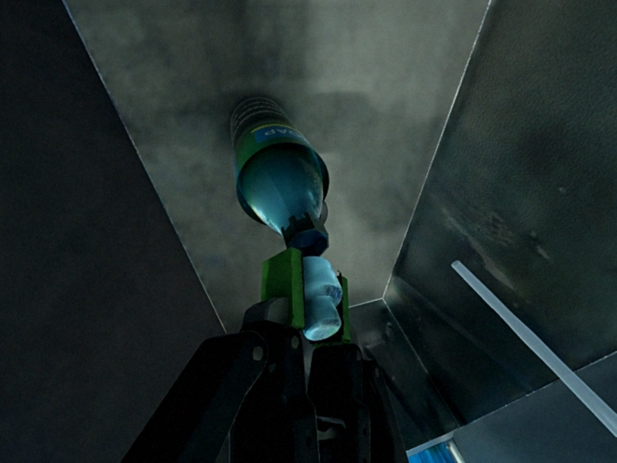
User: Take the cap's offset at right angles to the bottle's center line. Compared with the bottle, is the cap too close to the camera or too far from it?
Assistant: Too far
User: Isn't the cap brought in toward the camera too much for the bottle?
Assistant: No
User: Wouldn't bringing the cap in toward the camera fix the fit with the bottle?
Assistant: Yes
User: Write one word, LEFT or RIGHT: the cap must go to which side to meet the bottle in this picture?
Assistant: RIGHT
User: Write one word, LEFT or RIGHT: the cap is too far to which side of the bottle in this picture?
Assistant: LEFT
